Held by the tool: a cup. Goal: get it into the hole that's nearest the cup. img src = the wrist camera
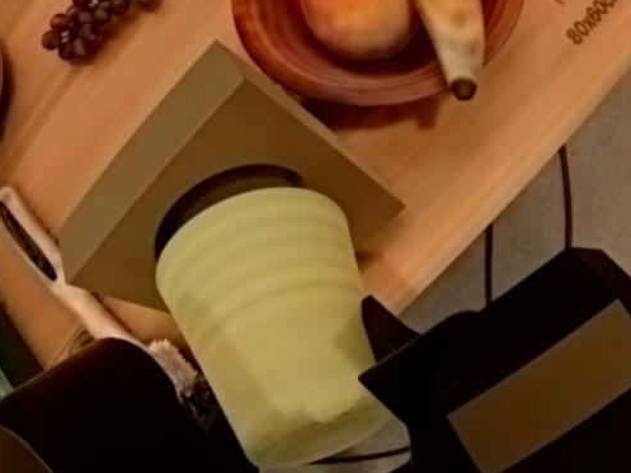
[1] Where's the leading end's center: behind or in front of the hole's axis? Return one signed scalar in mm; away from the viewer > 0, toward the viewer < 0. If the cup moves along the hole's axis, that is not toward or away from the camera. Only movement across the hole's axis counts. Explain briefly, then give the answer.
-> Leading end at [254, 260], hole at [238, 233]
Gap along the axis ≈ 33.8 mm
Pushed straight in, it lands at [227, 205]
Its miss has a component of 30.3 px toward the viewer
Scale that way ≈ 1.47 px/mm
Offset = 30.3 / 1.47 = 20.6 mm
Answer: -20.6
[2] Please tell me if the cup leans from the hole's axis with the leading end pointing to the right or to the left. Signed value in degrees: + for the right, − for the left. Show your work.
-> Leading end at [254, 260]
50 mm back along its center line: [297, 369]
If it were straight, that would be at [307, 363]
The difference has a component of 11.3 px to the left
At about 2.88 px/mm, that's 11.3 / 2.88 = 3.9 mm
Its tail end leans asin(3.9 / 50) = 4° that way, so its leading end points to the right
Answer: +4
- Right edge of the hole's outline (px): [314, 195]
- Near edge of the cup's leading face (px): [224, 198]
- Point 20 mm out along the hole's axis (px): [253, 264]
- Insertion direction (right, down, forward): [-0.42, -0.69, 0.59]
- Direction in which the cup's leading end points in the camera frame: [-0.35, -0.73, 0.58]
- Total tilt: 5°
